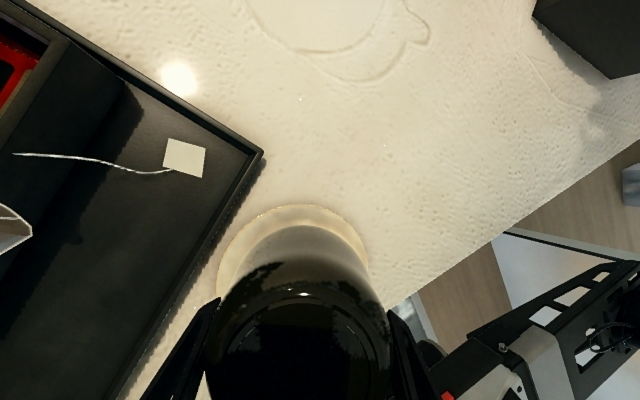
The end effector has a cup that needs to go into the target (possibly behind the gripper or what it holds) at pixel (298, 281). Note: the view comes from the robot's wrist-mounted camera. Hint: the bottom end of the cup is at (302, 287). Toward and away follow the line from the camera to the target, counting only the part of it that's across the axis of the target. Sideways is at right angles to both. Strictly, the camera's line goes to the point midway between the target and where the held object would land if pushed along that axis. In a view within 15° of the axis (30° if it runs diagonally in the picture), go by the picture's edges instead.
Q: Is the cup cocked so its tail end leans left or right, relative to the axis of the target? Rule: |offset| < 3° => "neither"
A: Left

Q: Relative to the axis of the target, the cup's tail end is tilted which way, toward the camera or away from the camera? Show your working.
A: Leading end at (302, 287)
50 mm back along its center line: (301, 322)
If it were straight, that would be at (324, 328)
The difference has a component of 15.5 px toward the camera
At about 1.7 px/mm, that's 15.5 / 1.7 = 9.1 mm
Its tail end leans asin(9.1 / 50) = 10° that way, so its leading end points away from the camera
So: Toward

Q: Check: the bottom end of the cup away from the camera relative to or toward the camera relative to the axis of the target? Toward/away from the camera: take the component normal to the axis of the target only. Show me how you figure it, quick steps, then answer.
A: Leading end at (302, 287), target at (298, 281)
Gap along the axis ≈ 14.3 mm
Pushed straight in, it lands at (297, 279)
Its miss has a component of 1.7 px toward the camera
Scale that way ≈ 1.23 px/mm
Offset = 1.7 / 1.23 = 1.4 mm
So: Toward
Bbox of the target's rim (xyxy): [221, 209, 364, 349]
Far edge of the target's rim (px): (328, 336)
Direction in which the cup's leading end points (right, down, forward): [-0.06, -0.03, 1.00]
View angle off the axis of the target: 26°
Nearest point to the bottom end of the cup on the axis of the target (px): (302, 289)
